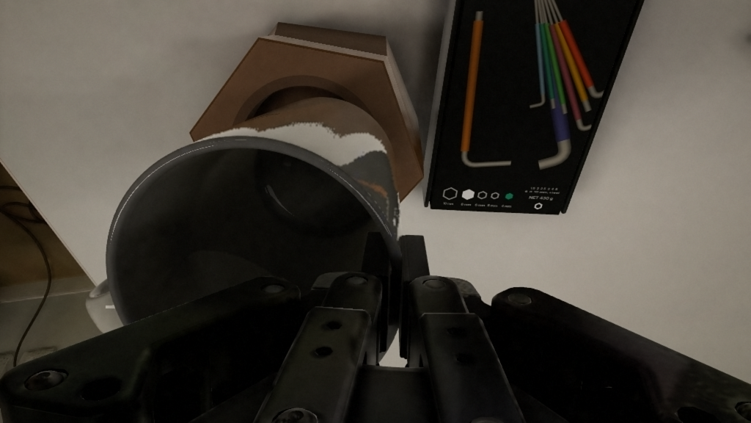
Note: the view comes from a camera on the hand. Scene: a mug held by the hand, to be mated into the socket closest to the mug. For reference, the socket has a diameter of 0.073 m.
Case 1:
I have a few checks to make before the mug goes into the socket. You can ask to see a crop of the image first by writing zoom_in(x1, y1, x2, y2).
zoom_in(190, 10, 510, 330)
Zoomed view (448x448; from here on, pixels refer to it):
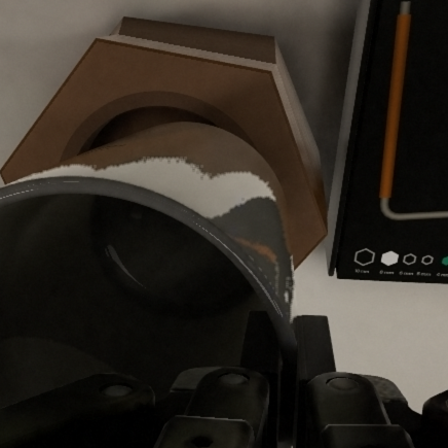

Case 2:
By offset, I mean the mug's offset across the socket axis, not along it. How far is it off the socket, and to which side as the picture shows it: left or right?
14.2 mm to the right

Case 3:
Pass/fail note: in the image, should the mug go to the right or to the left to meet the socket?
To the left

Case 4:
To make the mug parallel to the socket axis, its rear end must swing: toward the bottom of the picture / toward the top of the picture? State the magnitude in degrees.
0.3° down

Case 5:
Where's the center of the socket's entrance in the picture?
(162, 203)

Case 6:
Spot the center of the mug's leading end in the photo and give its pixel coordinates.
(188, 223)

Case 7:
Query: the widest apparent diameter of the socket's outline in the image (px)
194

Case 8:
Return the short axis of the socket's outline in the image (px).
182

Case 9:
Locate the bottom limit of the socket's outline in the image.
(166, 293)

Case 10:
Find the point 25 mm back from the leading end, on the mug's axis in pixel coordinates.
(176, 243)

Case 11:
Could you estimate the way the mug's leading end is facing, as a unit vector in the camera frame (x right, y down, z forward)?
[0.07, -0.33, 0.94]

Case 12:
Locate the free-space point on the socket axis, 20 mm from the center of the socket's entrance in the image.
(152, 216)

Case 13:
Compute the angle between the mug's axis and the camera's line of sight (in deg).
17.5

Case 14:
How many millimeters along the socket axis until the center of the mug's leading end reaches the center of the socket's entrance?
26.9 mm

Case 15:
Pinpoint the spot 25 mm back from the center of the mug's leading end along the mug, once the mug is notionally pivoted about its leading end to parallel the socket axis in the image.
(176, 243)

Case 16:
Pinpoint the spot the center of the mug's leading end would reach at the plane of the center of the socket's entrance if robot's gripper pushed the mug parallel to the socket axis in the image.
(199, 204)

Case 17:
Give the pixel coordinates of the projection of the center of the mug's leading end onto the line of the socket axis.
(148, 221)

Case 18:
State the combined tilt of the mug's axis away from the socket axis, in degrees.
0.3
